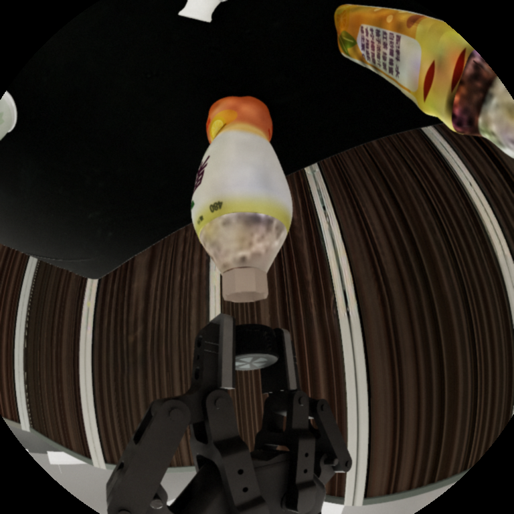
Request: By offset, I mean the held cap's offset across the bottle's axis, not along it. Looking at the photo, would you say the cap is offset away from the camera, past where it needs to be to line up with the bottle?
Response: Yes

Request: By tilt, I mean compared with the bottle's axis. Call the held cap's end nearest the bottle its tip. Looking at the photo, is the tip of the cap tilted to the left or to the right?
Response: To the left.

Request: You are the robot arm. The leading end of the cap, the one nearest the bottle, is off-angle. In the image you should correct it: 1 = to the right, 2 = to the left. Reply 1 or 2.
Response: 1

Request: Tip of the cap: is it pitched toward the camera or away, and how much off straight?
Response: Away, 22.3°

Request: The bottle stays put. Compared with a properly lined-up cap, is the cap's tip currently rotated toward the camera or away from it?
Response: The tip is rotated 22.3° away from the camera.
